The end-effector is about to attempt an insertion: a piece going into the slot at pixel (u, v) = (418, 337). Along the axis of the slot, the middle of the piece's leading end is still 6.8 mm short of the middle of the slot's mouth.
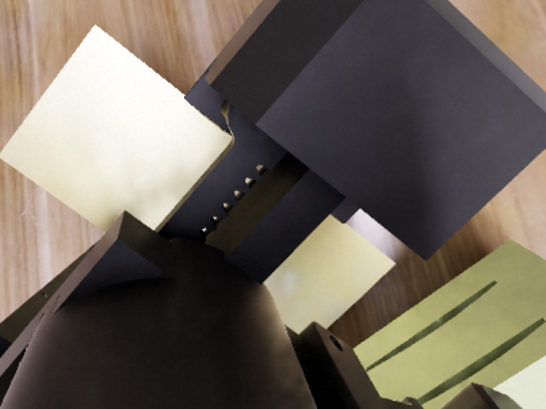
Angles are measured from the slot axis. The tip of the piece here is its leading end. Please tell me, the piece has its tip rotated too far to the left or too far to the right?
Too far to the right.
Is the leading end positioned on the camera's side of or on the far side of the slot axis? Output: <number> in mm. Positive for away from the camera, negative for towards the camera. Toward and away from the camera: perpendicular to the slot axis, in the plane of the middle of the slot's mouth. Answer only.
+28.6
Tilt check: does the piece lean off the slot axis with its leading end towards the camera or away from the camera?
Away
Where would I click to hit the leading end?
[340, 315]
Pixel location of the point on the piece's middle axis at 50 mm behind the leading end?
[271, 263]
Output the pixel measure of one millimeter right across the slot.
2.2
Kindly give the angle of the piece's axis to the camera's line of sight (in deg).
46°
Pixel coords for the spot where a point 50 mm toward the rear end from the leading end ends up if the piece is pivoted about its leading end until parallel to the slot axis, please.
[279, 250]
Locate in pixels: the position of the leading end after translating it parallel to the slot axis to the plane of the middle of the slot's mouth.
[348, 323]
